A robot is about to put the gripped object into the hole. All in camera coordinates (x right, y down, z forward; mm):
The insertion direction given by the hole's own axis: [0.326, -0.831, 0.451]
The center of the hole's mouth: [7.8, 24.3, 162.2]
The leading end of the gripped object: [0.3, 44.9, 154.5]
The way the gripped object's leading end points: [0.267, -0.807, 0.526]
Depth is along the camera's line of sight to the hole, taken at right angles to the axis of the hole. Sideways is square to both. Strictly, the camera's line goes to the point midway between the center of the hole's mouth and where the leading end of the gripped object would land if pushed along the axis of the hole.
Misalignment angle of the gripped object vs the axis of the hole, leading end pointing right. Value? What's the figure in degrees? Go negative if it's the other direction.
-3

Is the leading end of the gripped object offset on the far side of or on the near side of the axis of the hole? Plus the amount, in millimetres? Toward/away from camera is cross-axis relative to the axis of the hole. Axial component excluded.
Far side, 3.1 mm

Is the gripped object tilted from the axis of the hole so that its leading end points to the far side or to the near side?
Far side
